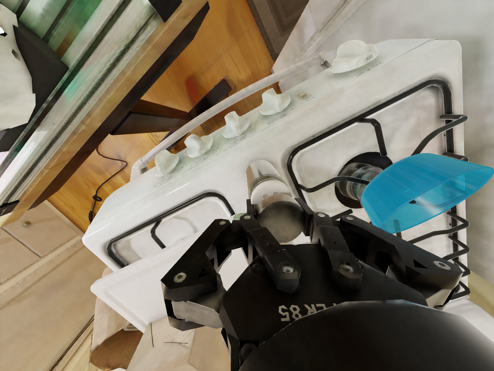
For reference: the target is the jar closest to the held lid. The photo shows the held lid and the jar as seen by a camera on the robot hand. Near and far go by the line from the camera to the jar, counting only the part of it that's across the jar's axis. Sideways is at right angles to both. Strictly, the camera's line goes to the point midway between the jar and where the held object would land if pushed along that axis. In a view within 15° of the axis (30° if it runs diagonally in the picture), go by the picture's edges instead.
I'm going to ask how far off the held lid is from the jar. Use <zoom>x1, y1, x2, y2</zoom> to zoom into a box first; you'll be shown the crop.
<zoom>200, 150, 310, 260</zoom>
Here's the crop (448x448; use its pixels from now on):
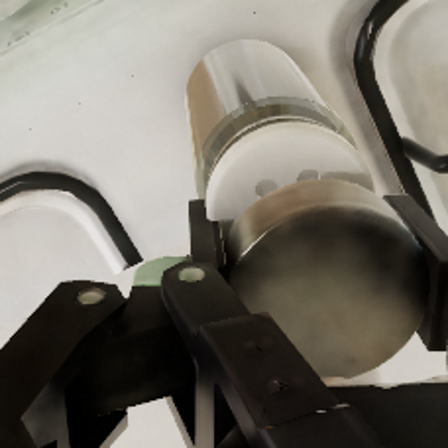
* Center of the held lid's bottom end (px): [313, 265]
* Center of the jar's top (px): [292, 210]
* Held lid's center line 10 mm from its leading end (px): [324, 289]
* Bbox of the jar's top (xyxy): [207, 129, 376, 284]
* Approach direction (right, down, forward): [-0.04, -0.35, 0.94]
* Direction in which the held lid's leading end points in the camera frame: [-0.05, -0.35, 0.94]
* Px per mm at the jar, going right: 4.4
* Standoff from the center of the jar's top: 6 mm
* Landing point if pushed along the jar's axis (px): [308, 252]
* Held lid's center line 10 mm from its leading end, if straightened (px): [323, 289]
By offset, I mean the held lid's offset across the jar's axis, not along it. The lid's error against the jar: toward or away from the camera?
Away
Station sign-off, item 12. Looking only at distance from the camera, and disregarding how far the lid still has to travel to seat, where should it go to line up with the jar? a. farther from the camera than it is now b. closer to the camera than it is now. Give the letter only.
b
